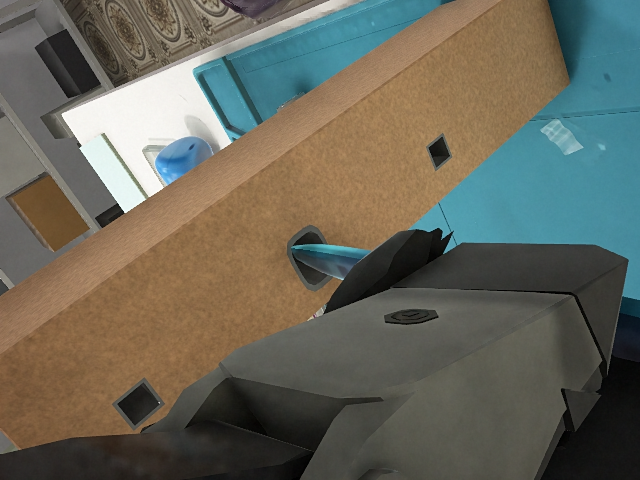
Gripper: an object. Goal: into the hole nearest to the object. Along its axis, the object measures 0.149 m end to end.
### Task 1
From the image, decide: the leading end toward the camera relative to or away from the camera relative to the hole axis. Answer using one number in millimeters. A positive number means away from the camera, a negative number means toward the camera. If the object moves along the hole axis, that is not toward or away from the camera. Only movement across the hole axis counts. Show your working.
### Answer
Leading end at [295, 252], hole at [312, 258]
Gap along the axis ≈ 3.8 mm
Pushed straight in, it lands at [286, 250]
Its miss has a component of 27.1 px toward the camera
Scale that way ≈ 3.49 px/mm
Offset = 27.1 / 3.49 = 7.8 mm
So: -7.8
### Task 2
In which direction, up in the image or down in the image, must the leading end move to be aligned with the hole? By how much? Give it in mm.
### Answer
Down, 0.5 mm
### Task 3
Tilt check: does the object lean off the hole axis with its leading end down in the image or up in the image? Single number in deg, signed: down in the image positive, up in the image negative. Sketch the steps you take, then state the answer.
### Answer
Leading end at [295, 252]
50 mm back along its center line: [465, 291]
If it were straight, that would be at [466, 289]
The difference has a component of 2.9 px down in the image
At about 6.38 px/mm, that's 2.9 / 6.38 = 0.5 mm
Its tail end leans asin(0.5 / 50) = 1° that way, so its leading end points up in the image
So: -1
